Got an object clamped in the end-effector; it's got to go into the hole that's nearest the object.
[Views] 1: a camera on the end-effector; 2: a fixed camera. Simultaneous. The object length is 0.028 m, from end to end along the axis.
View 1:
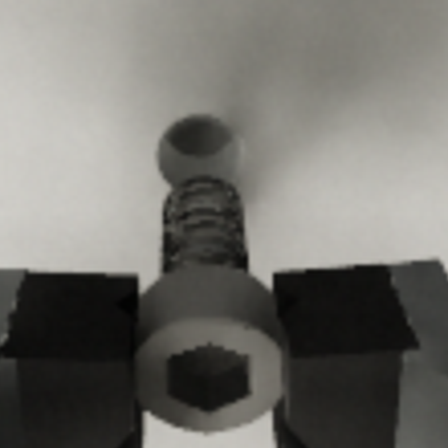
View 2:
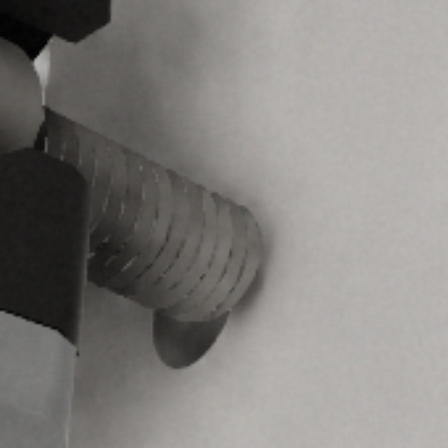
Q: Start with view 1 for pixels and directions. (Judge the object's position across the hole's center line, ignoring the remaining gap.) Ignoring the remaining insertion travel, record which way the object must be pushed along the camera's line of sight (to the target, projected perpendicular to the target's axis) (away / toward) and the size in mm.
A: Toward, 5 mm
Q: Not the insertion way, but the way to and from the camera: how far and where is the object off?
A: 5 mm too far from the camera
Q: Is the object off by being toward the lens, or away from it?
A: Away from the lens, 5 mm.
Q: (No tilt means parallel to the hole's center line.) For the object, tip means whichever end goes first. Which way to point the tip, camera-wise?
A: Away from the camera.
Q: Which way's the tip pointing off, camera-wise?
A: Toward the camera.
